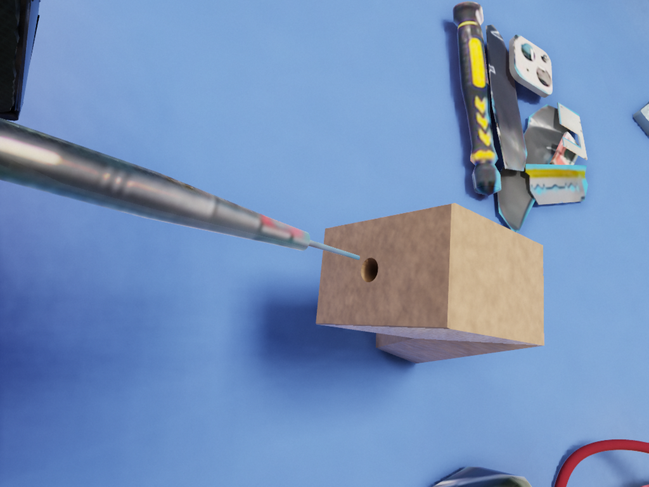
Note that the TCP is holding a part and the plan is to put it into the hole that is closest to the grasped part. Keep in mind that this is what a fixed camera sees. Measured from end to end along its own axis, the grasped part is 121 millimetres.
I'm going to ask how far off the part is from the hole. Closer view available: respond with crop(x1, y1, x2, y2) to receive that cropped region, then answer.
crop(290, 200, 420, 330)
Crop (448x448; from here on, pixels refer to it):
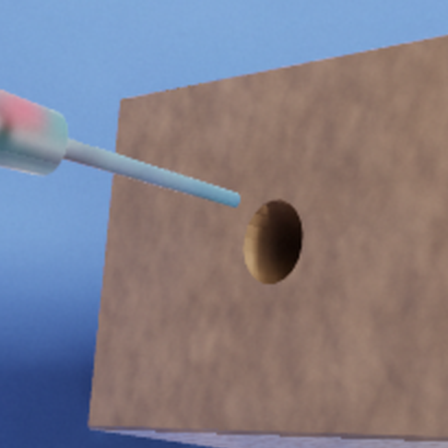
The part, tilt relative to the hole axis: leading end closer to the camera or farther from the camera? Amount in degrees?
0 deg
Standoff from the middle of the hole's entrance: 6.8 mm
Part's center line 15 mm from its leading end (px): (93, 157)
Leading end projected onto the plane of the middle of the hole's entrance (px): (293, 216)
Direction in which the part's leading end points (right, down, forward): [0.74, 0.23, 0.64]
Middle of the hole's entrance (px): (273, 241)
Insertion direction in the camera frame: [0.74, 0.22, 0.63]
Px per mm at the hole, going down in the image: 12.2
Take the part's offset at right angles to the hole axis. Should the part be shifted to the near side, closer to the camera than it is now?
No
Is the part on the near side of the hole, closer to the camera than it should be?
Yes
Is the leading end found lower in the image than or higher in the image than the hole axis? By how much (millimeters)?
2.4 mm higher
